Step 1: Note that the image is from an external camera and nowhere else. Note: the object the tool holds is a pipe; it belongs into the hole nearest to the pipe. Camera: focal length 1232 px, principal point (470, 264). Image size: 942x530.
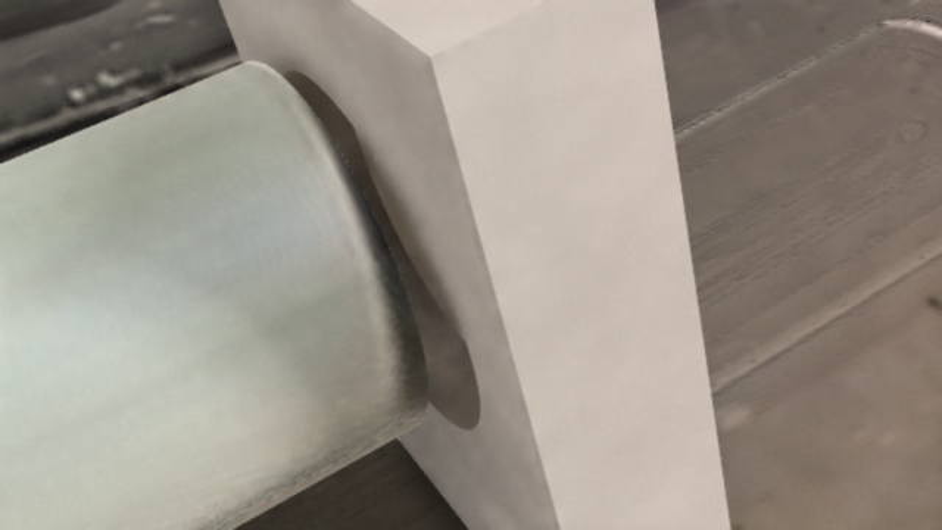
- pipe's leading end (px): (329, 247)
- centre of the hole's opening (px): (375, 254)
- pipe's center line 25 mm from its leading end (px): (208, 305)
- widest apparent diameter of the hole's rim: 403 px
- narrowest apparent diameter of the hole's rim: 84 px
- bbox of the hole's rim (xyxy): [279, 70, 480, 429]
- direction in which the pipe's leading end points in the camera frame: [0.83, -0.43, 0.36]
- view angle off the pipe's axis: 75 degrees
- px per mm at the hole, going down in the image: 5.3
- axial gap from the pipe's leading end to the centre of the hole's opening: 0.69 cm
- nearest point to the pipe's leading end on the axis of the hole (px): (343, 271)
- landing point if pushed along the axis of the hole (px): (361, 231)

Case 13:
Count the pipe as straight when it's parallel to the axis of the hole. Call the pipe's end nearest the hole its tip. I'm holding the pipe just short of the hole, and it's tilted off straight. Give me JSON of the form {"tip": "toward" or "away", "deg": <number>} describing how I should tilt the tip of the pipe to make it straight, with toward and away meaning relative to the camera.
{"tip": "toward", "deg": 5}

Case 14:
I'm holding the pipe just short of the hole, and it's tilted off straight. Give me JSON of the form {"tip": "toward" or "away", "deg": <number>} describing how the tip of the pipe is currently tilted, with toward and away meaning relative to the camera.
{"tip": "away", "deg": 5}

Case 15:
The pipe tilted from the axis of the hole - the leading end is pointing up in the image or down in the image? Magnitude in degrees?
1 degree down

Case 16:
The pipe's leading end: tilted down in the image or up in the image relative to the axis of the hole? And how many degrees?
1 degree down

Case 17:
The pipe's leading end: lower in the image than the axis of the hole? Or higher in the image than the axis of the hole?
higher

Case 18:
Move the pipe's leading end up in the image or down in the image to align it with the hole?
down
